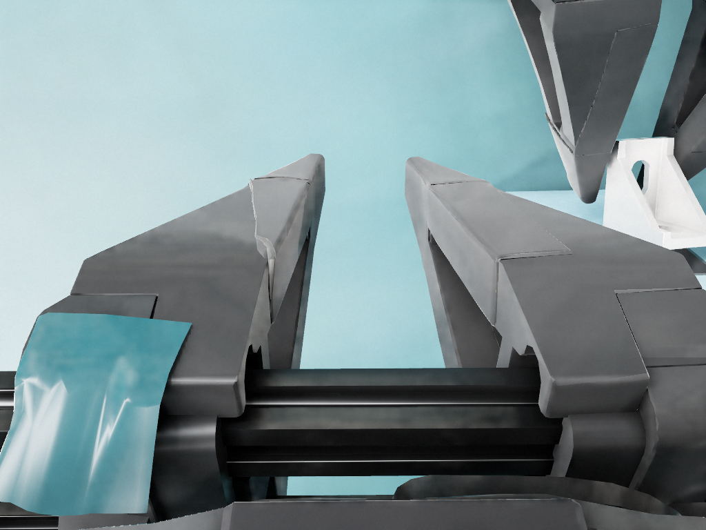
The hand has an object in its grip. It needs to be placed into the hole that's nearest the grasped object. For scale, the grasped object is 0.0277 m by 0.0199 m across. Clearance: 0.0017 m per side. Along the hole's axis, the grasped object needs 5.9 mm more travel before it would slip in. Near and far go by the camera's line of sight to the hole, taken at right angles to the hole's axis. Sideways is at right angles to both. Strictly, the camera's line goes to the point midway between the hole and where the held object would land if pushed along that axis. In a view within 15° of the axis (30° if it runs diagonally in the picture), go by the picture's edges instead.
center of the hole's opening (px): (653, 253)
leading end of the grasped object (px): (659, 237)
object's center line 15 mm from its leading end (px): (663, 186)
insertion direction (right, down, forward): [0.02, 0.93, 0.37]
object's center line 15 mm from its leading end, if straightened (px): (667, 187)
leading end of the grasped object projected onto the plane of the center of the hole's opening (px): (656, 256)

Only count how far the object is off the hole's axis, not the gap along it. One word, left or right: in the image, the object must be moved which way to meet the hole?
left

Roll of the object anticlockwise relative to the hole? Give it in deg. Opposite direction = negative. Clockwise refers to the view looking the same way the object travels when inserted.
+13

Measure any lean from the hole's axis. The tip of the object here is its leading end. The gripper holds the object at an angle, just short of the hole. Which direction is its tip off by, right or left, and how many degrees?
Right, 4 degrees

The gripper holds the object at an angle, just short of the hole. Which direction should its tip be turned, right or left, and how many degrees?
Left, 4 degrees

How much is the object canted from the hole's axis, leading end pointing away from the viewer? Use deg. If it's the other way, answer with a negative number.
-7

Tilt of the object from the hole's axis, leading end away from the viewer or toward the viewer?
toward

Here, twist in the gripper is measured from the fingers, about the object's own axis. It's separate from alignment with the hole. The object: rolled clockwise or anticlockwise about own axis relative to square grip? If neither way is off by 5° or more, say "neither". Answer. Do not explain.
anticlockwise

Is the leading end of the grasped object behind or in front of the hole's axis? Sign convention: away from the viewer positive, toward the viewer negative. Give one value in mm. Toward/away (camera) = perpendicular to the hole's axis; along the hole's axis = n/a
-2.4

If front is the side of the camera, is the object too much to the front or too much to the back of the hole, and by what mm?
Too much to the front, 2.4 mm.
